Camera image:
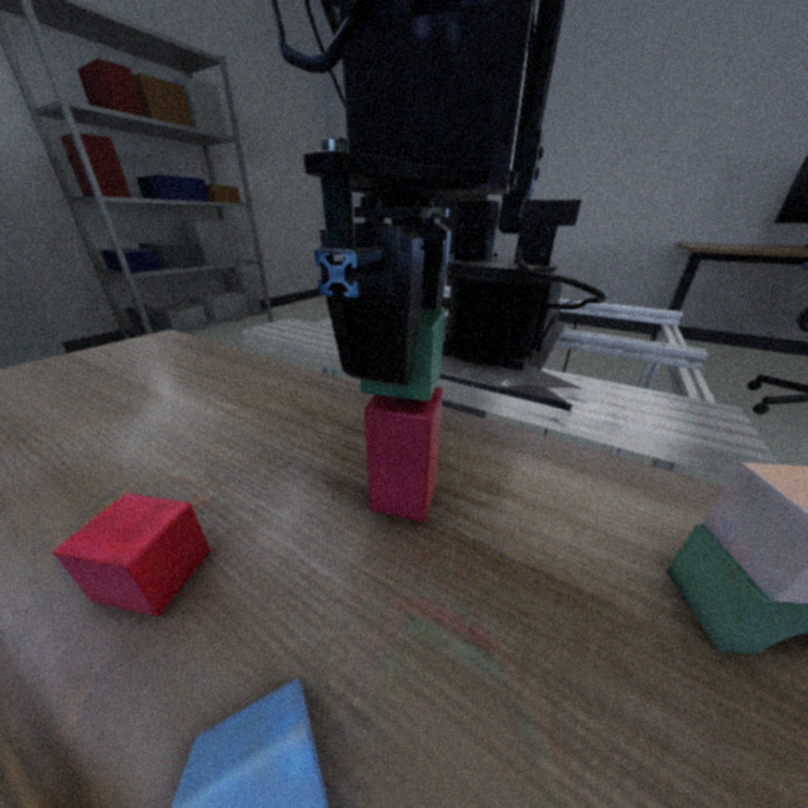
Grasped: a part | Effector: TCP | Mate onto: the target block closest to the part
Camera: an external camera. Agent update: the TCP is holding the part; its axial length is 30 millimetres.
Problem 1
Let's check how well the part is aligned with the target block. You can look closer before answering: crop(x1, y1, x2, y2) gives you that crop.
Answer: crop(330, 320, 490, 480)
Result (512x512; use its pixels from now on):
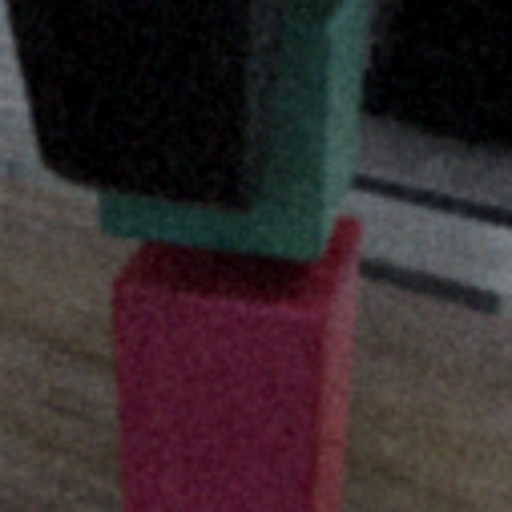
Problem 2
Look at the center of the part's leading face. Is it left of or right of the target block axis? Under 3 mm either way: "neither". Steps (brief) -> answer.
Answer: Leading end at [235, 202], target block at [243, 246]
Gap along the axis ≈ 5.7 mm
Pushed straight on, it lands at [235, 238]
Its miss has a component of 8.9 px left
Scale that way ≈ 7.13 px/mm
Offset = 8.9 / 7.13 = 1.2 mm
So: neither
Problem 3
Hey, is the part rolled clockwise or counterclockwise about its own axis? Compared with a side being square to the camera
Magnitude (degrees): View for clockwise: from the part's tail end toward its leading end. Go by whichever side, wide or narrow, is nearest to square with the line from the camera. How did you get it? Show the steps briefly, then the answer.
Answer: Across its leading end, its midline runs from [135, 190] to [340, 214]
Square to the camera, that would run from [129, 202] to [341, 202]
So it's rolled about 14° clockwise
So: Clockwise, 14°
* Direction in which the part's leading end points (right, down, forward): [-0.01, 0.87, 0.50]
